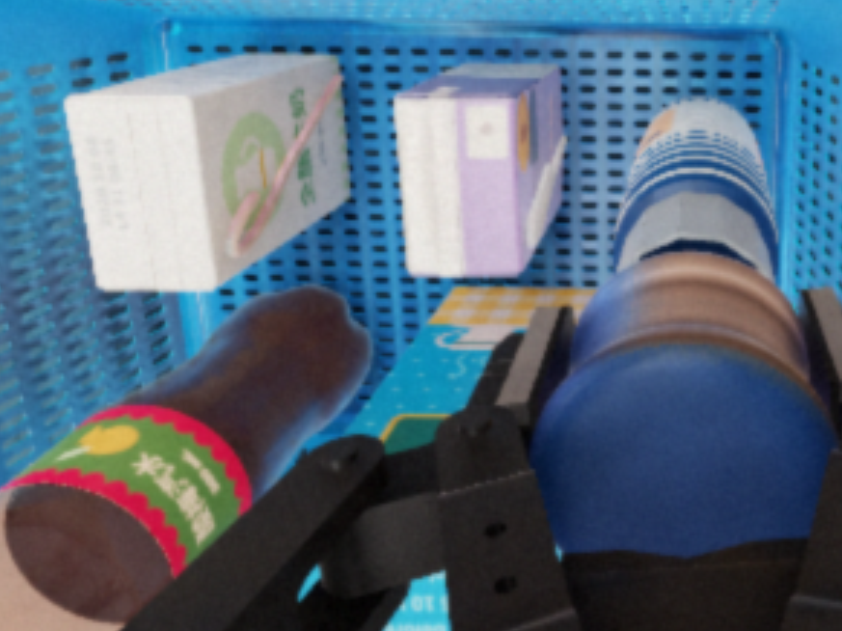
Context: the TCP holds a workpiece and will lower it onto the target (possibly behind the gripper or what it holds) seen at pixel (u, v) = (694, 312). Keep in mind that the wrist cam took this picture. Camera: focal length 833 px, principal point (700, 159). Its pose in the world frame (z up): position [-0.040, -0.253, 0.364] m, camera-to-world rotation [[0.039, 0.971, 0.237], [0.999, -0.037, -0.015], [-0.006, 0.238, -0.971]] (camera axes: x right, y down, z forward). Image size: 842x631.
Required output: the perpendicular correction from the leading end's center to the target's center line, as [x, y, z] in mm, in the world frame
[4.8, 0.3, 0.0]

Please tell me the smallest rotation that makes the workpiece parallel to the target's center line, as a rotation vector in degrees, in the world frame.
[0, -3, 0]

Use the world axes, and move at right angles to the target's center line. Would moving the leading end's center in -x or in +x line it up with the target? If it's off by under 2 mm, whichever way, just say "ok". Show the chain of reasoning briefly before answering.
Move right ≈ 0.6 mm, along [0.07, 1.00, 0.00]
Move away from the camera ≈ 4.7 mm, along [1.00, -0.07, 0.00]
x: 0.6 × 0.07 + 4.7 × 1.0 = 4.7 mm
=> +x

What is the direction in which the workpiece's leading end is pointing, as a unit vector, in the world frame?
[-0.05, 0.00, -1.00]

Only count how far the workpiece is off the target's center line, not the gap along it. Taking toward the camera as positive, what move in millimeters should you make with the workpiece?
-4.7 mm

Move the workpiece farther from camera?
Yes

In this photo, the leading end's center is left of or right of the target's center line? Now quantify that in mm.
Left, 0.6 mm
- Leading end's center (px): (689, 360)
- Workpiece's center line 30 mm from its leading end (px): (686, 455)
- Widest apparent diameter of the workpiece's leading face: 236 px
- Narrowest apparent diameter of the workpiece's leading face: 208 px
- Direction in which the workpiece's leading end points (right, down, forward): [0.01, -0.29, 0.96]
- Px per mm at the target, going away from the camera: 3.9
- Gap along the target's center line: 33.7 mm
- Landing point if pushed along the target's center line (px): (692, 293)
